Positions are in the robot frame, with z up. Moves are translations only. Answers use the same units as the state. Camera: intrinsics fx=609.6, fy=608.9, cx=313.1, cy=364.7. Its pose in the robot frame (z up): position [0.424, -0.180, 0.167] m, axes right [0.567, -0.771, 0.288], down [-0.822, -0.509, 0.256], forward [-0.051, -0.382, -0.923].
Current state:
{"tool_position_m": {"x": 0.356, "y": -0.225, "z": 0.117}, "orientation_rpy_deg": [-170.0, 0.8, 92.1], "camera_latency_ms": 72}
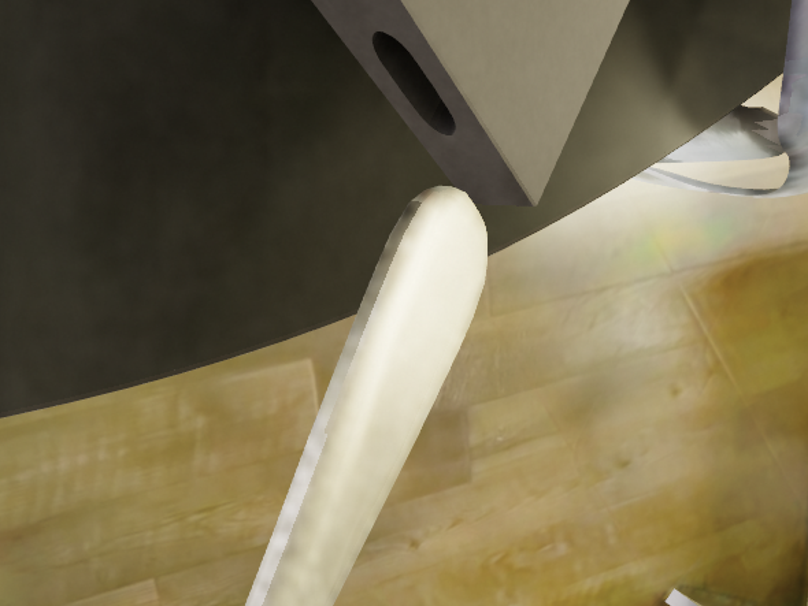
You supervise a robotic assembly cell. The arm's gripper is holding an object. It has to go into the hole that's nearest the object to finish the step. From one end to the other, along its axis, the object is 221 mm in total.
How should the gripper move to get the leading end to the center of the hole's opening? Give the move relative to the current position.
{"x": 0.012, "y": 0.012, "z": -0.013}
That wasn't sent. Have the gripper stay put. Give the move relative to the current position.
{"x": 0.000, "y": 0.000, "z": 0.000}
